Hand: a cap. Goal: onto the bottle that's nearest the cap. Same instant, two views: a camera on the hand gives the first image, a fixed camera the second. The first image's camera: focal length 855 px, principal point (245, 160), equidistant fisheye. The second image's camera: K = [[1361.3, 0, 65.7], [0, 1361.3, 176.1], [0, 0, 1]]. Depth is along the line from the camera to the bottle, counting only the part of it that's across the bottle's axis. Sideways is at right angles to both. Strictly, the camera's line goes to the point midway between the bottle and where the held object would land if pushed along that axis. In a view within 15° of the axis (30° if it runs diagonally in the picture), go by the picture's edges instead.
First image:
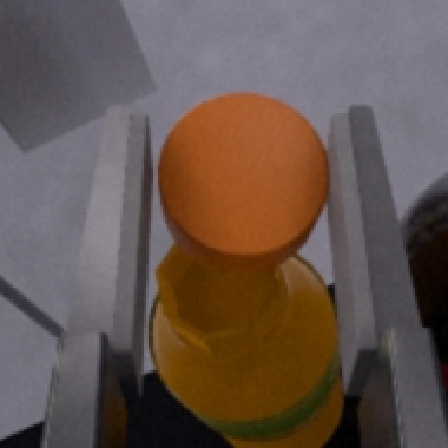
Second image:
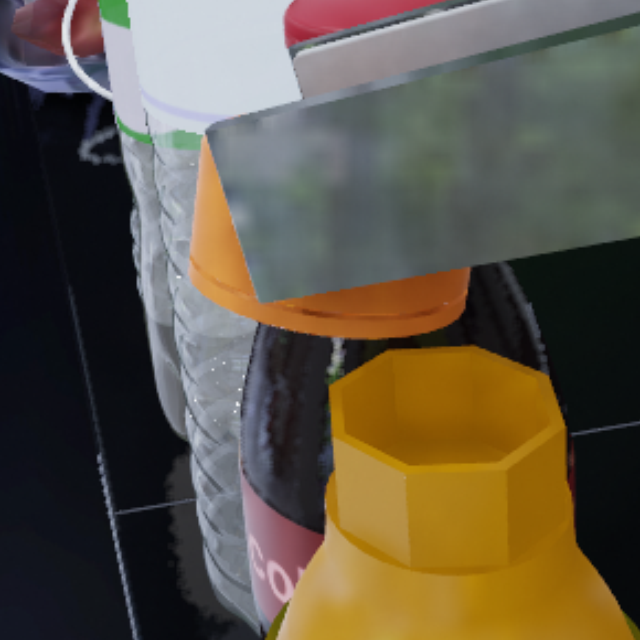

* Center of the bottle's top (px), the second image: (441, 405)
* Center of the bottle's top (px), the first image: (216, 279)
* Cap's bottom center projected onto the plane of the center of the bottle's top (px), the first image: (247, 217)
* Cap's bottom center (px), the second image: (324, 286)
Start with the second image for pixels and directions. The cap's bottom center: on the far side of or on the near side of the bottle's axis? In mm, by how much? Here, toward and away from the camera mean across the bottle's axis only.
Far side, 9 mm
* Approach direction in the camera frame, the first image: [0.13, 0.44, 0.89]
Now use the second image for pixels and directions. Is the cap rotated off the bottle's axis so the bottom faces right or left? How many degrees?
Left, 10.3°
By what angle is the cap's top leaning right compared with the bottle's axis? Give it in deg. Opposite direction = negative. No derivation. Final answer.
10.3
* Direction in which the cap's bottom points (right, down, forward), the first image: [-0.04, 0.30, 0.95]
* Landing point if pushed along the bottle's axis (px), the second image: (330, 367)
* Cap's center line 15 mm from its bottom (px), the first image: (243, 175)
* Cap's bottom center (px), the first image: (240, 196)
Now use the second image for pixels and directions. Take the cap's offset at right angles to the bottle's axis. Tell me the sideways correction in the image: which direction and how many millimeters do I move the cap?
Right, 12 mm
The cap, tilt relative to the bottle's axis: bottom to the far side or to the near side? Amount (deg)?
Near side, 8.3°
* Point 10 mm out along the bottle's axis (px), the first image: (208, 263)
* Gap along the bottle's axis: 11 mm
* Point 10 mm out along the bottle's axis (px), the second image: (438, 329)
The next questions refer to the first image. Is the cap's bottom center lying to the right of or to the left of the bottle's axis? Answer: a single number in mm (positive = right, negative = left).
11
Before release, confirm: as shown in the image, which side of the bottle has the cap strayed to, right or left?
Right
